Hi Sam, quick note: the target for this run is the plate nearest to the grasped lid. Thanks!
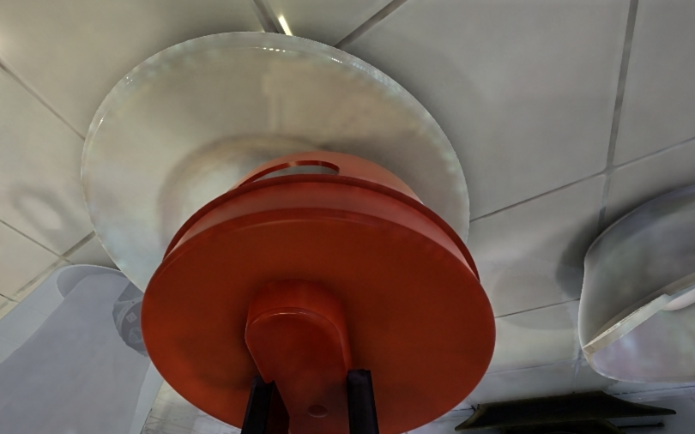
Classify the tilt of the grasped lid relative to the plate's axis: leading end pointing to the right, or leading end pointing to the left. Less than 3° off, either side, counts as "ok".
ok
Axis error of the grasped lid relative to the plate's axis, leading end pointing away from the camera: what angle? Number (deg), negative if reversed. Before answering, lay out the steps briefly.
If it were straight, the grasped lid would be seen about 45° from end-on
It's seen about 35° from end-on
Its back end leans 45 - 35 = 10° nearer to the camera, so its leading end points further from the camera
=> 10
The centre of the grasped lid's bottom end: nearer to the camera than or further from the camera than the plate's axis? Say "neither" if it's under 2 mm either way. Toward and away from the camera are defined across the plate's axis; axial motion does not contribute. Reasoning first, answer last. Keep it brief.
Leading end at (319, 270), plate at (279, 265)
Gap along the axis ≈ 13.9 mm
Pushed straight in, it lands at (320, 253)
Its miss has a component of 18.4 px nearer to the camera
Scale that way ≈ 1.23 px/mm
Offset = 18.4 / 1.23 = 15.0 mm
=> nearer
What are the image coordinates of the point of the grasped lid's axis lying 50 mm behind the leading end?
(314, 344)
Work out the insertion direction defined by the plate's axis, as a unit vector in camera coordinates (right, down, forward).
[0.07, -0.72, 0.69]
